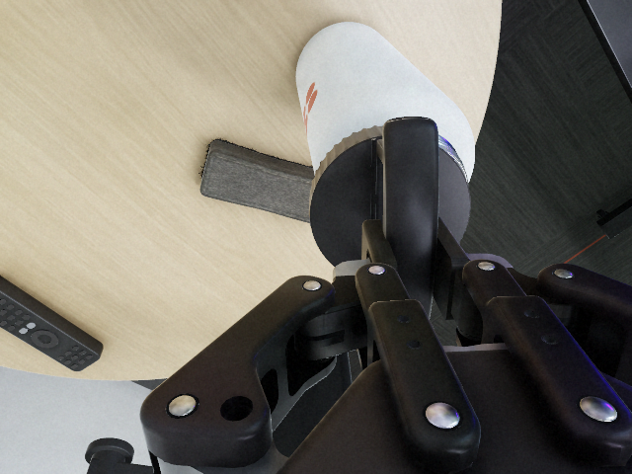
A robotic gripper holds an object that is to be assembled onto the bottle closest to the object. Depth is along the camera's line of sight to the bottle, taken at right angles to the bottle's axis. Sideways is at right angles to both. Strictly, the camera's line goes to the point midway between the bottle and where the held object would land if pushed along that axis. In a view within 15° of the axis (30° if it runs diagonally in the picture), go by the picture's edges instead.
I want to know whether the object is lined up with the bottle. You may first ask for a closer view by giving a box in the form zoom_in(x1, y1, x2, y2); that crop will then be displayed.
zoom_in(160, 60, 460, 360)
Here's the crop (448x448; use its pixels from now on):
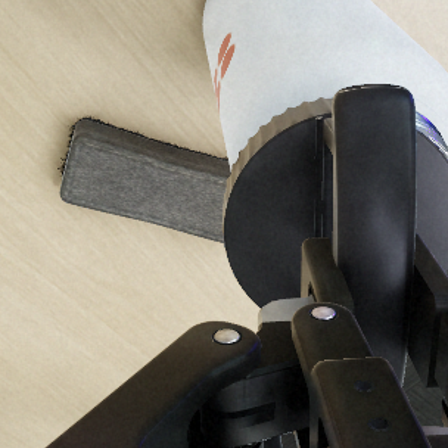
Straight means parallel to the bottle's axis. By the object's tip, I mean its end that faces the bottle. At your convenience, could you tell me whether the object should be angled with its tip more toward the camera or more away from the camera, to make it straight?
Toward
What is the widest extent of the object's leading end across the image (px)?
222
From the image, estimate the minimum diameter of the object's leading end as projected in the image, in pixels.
203
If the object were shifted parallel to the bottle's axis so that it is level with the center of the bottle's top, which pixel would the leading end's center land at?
(324, 186)
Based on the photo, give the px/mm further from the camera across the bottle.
2.5
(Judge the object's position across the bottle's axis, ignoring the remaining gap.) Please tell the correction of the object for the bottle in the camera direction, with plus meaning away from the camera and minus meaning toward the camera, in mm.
+16 mm
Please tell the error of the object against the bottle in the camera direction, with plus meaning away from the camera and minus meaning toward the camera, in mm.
-16 mm
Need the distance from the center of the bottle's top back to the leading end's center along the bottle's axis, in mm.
13
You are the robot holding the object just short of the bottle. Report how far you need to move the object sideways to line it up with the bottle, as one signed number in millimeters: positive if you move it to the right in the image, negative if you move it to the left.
+12 mm
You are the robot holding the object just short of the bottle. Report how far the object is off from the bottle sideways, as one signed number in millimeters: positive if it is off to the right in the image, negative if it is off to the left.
-12 mm
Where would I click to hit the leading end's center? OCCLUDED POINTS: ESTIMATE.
(332, 205)
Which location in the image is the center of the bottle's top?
(376, 206)
